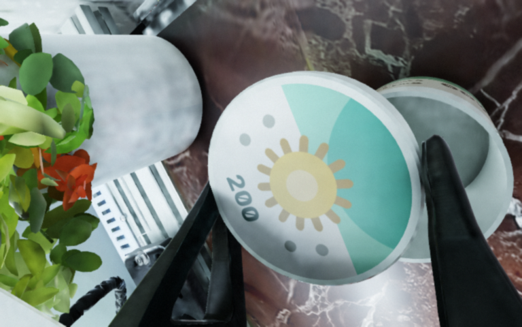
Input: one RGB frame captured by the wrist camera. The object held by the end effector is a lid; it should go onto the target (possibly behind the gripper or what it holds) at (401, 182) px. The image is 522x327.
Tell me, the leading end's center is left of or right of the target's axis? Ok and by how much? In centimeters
left, 3.17 cm
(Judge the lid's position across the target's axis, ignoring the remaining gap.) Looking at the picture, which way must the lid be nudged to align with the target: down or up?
Down
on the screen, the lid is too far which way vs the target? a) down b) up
b
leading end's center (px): [312, 175]
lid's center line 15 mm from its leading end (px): [299, 189]
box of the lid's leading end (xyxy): [227, 72, 424, 263]
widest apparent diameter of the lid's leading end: 206 px
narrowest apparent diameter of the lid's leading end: 182 px
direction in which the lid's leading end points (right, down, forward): [0.45, -0.30, 0.84]
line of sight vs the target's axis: 22°
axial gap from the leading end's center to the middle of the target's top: 2.44 cm
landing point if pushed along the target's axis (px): [330, 157]
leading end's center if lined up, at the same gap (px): [393, 206]
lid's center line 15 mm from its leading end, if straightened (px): [298, 189]
